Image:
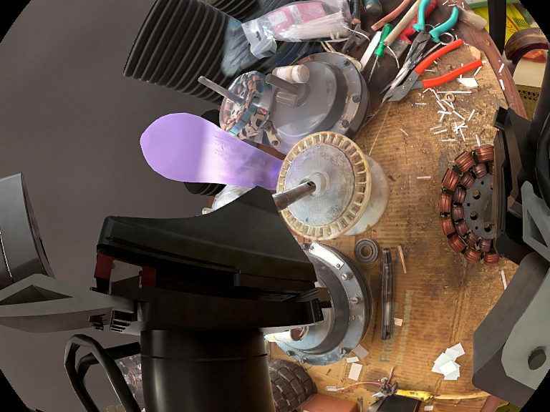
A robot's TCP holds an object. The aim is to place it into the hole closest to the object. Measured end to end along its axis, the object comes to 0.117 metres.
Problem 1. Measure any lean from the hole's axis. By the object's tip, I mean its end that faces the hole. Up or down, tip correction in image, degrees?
Down 15°
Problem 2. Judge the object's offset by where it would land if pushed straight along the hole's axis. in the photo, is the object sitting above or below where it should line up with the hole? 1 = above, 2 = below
2
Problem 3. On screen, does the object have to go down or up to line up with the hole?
Up
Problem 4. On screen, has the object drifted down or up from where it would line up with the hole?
Down
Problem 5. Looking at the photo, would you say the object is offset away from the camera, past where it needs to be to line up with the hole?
Yes
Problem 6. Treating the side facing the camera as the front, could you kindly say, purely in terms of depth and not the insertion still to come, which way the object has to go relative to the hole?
Toward the front
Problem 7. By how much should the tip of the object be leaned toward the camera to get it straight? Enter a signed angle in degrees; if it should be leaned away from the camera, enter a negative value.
17°
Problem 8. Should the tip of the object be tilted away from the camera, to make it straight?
No
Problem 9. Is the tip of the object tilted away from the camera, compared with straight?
Yes
